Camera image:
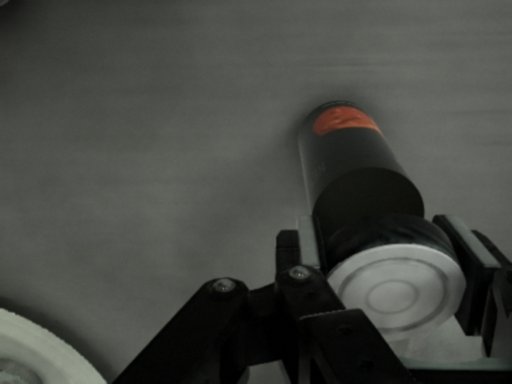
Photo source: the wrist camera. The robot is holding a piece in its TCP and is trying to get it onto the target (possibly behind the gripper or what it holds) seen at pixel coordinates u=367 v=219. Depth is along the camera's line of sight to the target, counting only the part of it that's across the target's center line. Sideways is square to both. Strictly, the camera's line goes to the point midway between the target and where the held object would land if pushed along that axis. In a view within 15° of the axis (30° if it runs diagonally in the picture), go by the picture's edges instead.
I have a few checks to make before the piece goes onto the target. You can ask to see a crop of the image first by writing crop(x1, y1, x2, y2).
crop(170, 104, 450, 384)
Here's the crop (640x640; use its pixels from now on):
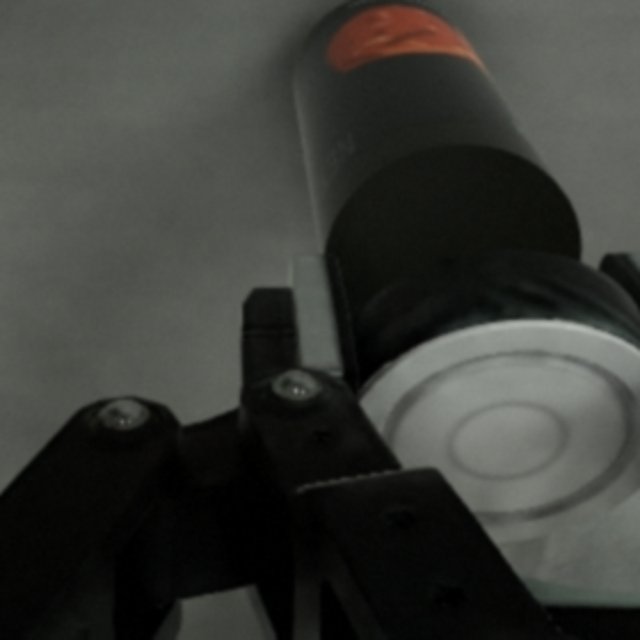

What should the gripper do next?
Tilt the piece's rear end 4.9 degrees right and 11.3 degrees towards the camera, pivoting on its leading end. Shift the piece 1.6 mm away from the camera. Then guide it straight on.

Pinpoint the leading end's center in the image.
(488, 366)

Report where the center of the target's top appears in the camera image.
(451, 262)

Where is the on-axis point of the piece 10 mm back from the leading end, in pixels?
(502, 425)

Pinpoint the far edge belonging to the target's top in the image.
(489, 363)

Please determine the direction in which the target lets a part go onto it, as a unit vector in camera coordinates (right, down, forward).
[0.02, -0.43, 0.90]

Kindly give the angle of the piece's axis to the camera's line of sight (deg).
47.3

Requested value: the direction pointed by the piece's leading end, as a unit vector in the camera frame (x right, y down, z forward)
[0.02, -0.61, 0.79]

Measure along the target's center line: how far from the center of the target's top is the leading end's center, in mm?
31.0 mm

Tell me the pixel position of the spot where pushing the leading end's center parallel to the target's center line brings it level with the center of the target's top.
(446, 255)
